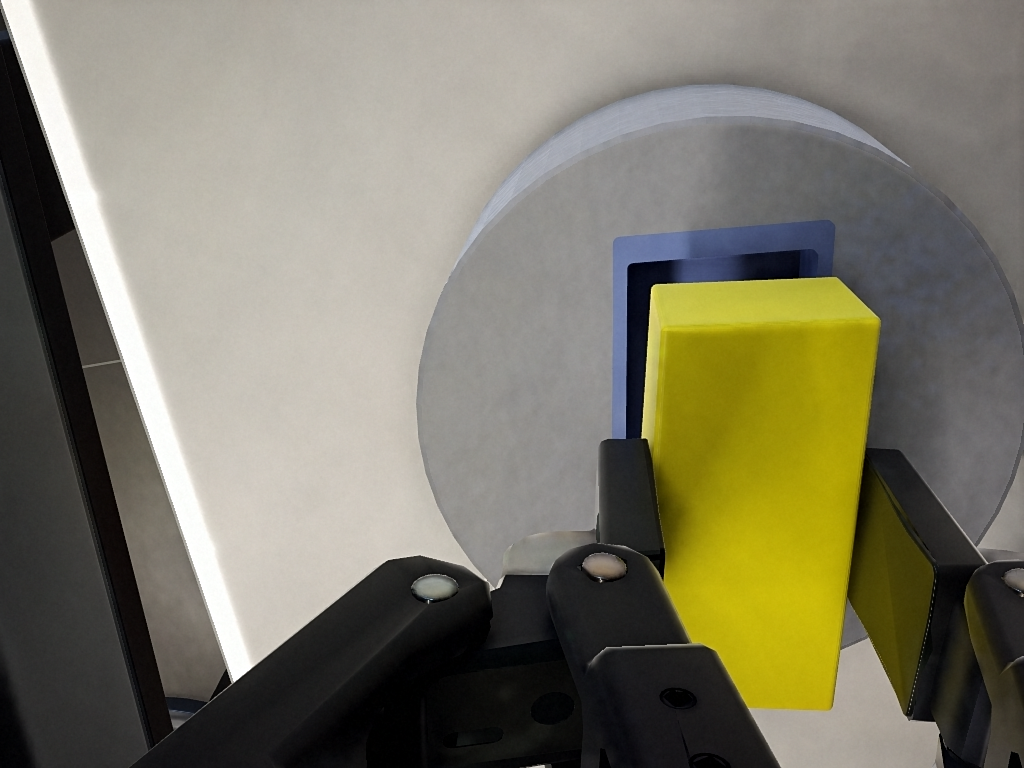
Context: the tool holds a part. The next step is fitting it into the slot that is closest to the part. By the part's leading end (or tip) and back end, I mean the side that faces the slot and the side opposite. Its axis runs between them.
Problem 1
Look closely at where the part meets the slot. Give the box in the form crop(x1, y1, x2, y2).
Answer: crop(440, 180, 1000, 740)
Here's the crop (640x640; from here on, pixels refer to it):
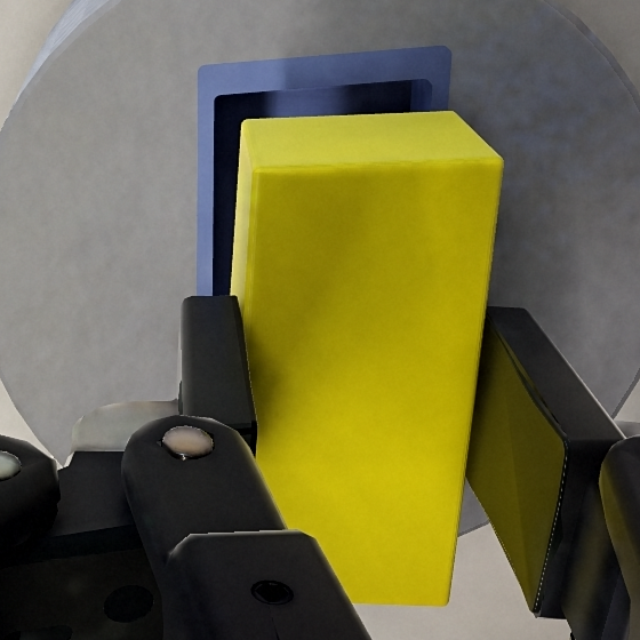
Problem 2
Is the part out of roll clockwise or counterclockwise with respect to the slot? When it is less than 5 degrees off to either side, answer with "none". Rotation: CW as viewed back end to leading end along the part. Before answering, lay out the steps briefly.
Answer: Across its leading end, its midline runs from (228, 308) to (432, 316)
Matched to the slot, that would run from (228, 313) to (432, 312)
So it's rolled about 3° clockwise
Answer: none
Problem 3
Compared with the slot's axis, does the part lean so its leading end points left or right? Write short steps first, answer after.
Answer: Leading end at (330, 312)
20 mm back along its center line: (350, 369)
If it were straight, that would be at (344, 378)
The difference has a component of 7.2 px right
At about 7.8 px/mm, that's 7.2 / 7.8 = 0.9 mm
Its back end leans asin(0.9 / 20) = 3° that way, so its leading end points left
Answer: left
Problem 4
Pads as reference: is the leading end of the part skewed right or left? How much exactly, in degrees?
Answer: 0 degrees
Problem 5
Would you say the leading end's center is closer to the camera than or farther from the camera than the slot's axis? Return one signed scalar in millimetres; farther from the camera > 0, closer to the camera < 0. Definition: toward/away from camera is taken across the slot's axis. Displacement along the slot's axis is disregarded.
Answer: -0.1
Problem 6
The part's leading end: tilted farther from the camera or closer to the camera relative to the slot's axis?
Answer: farther
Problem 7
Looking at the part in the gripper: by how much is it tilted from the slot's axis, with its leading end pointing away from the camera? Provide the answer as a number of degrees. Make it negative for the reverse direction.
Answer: +3
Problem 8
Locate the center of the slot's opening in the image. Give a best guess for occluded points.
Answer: (315, 279)
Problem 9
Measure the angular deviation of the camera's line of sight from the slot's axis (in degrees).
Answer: 24
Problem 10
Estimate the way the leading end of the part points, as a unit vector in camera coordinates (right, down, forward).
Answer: [0.05, -0.31, 0.95]
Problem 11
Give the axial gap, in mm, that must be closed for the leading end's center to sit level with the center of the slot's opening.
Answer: 12.7 mm
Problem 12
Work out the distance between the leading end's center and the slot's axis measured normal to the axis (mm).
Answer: 1.1
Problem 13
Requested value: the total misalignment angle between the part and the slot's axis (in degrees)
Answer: 4
